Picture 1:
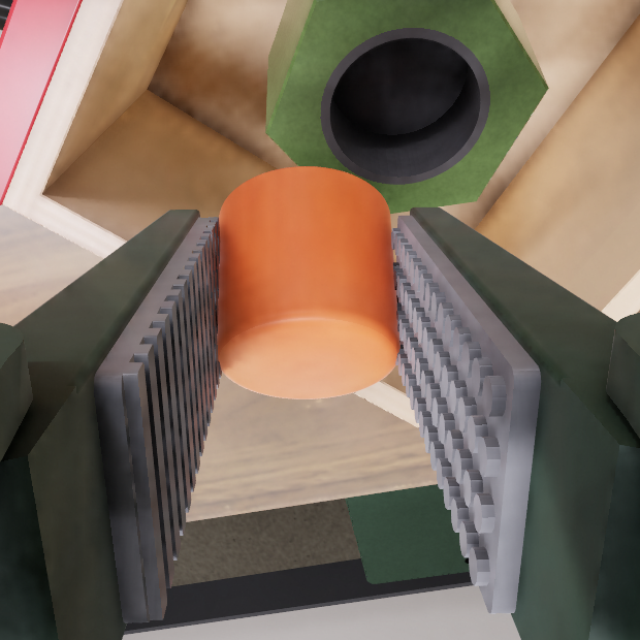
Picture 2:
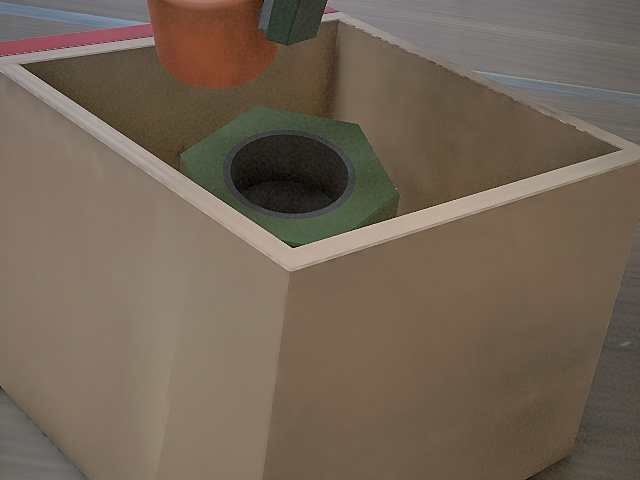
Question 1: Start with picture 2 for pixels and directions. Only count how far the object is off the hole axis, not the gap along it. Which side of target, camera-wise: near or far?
Far.
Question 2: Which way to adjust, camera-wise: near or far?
Near.
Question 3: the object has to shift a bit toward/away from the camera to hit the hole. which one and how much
toward, 6 mm
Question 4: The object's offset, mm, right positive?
-18 mm
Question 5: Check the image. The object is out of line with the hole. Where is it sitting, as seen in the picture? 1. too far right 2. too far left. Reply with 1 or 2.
2
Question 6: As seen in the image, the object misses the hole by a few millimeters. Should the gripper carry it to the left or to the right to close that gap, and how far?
To the right, 18 mm
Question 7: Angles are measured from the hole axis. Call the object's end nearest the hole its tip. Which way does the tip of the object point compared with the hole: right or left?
Right
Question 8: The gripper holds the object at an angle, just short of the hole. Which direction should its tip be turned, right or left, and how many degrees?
Left, 5 degrees
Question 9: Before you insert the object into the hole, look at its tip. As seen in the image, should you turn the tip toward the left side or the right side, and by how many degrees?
The left side, 5 degrees
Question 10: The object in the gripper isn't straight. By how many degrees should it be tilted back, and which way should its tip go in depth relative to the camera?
15°, tip toward the camera
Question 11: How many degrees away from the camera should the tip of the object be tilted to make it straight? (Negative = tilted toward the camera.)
-15°
